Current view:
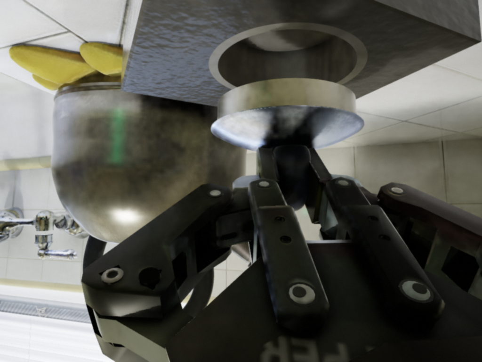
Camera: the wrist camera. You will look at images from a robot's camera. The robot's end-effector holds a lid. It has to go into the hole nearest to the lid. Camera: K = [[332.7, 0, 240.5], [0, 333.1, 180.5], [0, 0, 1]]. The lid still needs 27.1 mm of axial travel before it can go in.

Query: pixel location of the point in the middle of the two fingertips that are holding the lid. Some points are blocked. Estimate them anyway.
(284, 165)
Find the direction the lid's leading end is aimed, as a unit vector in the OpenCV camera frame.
[0.00, -0.99, 0.11]
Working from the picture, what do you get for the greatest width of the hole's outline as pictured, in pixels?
139
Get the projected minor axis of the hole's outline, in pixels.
65
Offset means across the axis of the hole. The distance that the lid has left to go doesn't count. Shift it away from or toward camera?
Away
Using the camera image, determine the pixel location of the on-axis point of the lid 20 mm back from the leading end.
(285, 144)
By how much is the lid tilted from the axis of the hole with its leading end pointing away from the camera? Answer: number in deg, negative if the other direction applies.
-1
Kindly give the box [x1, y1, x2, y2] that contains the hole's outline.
[218, 29, 357, 94]
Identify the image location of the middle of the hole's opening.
(285, 68)
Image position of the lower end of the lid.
(284, 106)
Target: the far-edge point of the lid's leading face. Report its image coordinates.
(284, 124)
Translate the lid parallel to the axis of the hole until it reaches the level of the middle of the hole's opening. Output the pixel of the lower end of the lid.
(284, 55)
